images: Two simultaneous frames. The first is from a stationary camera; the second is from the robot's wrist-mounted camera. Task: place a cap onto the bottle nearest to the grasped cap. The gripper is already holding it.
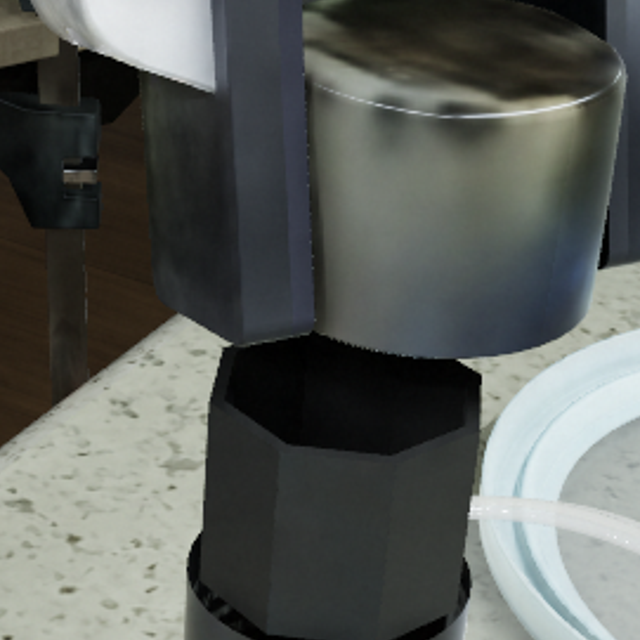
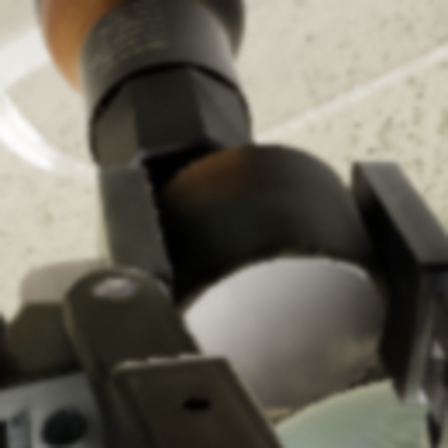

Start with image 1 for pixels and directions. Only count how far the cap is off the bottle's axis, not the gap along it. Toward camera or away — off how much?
7 mm away from the camera.
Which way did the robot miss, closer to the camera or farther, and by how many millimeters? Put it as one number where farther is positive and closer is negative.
+7 mm
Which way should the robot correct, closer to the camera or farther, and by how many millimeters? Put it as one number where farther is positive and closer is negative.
-7 mm
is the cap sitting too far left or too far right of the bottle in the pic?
too far right
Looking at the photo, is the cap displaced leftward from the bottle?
No
